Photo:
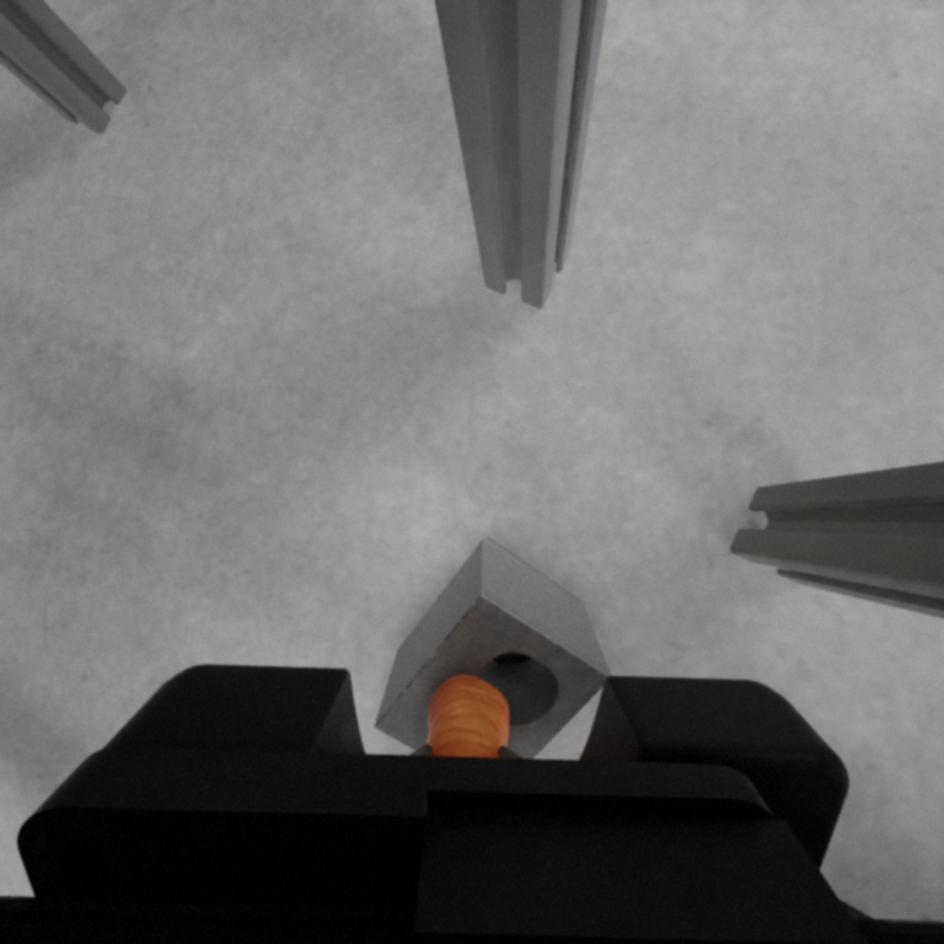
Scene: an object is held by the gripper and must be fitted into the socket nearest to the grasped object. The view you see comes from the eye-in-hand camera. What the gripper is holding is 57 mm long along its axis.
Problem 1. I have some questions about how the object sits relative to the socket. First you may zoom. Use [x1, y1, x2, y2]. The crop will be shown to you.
[370, 520, 660, 810]
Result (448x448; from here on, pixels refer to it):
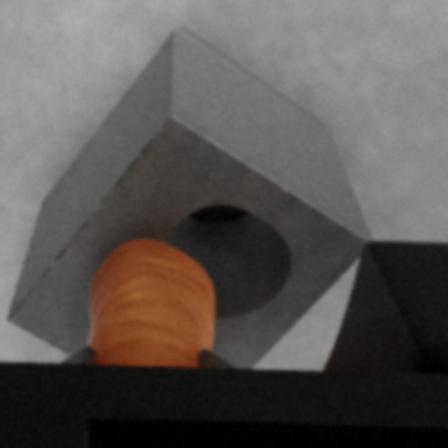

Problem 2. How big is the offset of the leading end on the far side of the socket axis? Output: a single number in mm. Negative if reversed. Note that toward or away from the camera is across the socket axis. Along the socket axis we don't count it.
8

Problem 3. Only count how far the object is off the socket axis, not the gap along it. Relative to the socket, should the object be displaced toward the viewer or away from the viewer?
Toward the viewer

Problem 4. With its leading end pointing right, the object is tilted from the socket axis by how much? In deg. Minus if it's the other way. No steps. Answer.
-1

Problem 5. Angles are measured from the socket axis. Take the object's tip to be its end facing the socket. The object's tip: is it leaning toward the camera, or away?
away

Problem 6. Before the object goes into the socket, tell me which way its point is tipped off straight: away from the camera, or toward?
Away

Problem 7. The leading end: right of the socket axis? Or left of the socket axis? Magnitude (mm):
Left, 18 mm

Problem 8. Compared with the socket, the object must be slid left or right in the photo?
Right

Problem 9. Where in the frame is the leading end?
(149, 292)

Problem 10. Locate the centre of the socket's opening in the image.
(222, 263)

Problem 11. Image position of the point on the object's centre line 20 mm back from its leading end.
(146, 359)

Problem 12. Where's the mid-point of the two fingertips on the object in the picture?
(141, 366)

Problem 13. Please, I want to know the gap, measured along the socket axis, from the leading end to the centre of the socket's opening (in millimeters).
1 mm

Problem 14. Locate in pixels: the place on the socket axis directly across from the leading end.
(222, 265)

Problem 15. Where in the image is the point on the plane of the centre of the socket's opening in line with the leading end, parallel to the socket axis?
(149, 289)
